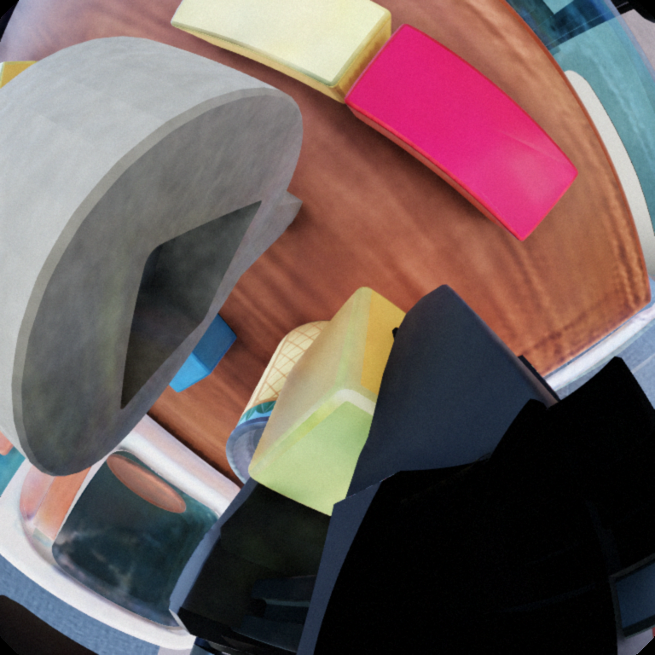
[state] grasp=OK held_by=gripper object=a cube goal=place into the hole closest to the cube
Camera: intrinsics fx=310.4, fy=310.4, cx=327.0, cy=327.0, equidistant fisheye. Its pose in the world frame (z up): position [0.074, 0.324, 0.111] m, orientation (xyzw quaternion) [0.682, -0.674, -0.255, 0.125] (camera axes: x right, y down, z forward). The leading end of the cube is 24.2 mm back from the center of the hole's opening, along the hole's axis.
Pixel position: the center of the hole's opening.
(187, 299)
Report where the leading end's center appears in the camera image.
(303, 375)
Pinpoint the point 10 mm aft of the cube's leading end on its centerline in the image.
(351, 404)
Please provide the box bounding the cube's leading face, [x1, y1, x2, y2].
[241, 278, 362, 476]
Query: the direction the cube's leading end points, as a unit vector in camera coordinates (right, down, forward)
[-0.82, -0.55, -0.17]
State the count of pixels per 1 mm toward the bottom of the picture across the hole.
5.7
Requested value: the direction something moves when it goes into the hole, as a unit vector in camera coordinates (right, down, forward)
[-0.82, -0.54, -0.16]
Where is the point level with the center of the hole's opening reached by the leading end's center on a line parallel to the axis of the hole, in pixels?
(184, 297)
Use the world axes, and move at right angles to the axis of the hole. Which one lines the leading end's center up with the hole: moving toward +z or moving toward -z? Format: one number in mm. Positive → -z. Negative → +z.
2
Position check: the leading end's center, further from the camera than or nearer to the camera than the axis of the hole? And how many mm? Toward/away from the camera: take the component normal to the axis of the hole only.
2 mm nearer
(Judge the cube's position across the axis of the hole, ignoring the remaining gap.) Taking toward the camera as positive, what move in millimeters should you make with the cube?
-2 mm
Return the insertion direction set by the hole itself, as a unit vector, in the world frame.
[0.58, 0.82, 0.00]
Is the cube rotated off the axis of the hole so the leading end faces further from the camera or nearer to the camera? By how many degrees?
1 degree nearer
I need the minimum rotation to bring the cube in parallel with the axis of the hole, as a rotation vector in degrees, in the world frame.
[0, 0, 1]
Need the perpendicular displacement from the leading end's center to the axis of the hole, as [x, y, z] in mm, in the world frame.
[-1.1, 0.8, -1.6]
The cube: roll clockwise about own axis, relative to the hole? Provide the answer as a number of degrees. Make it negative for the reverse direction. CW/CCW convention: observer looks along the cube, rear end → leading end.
0
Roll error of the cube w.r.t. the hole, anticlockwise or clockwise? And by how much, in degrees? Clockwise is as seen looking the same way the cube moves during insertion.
0 degrees
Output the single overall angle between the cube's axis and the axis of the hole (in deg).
1
